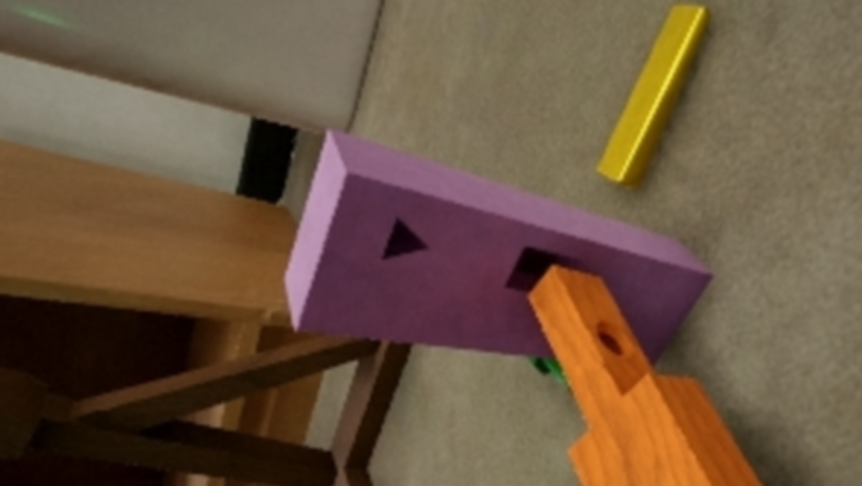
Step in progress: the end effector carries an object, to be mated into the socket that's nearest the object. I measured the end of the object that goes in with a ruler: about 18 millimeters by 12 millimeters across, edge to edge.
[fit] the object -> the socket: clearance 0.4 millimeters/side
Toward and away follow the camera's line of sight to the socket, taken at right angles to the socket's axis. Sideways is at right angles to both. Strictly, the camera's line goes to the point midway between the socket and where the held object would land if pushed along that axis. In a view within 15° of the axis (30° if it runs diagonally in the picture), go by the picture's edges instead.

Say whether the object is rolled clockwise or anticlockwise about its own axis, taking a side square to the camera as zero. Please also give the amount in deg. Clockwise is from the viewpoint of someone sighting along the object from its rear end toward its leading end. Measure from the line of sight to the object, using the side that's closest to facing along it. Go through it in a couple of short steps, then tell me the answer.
Across its leading end, its midline runs from (552, 301) to (577, 270)
Square to the camera, that would run from (545, 296) to (584, 276)
So it's rolled about 35° anticlockwise
Answer: Anticlockwise, 35 deg
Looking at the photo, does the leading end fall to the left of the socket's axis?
No
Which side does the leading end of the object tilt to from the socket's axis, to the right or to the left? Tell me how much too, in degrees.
Right, 7 deg
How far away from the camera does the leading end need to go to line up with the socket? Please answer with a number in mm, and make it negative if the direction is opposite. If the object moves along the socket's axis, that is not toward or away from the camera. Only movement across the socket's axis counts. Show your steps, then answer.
Leading end at (564, 286), socket at (544, 273)
Gap along the axis ≈ 3.3 mm
Pushed straight in, it lands at (559, 279)
Its miss has a component of 14.0 px further from the camera
Scale that way ≈ 2.76 px/mm
Offset = 14.0 / 2.76 = 5.1 mm
Answer: -5.1
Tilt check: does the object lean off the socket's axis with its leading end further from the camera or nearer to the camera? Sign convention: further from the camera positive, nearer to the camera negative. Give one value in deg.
-9
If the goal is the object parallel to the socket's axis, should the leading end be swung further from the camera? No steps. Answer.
Yes
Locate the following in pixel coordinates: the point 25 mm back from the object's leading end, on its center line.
(601, 357)
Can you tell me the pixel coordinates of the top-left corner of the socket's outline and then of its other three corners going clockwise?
(524, 245), (582, 260), (561, 298), (504, 287)
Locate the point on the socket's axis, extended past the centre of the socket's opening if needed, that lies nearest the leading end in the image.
(549, 280)
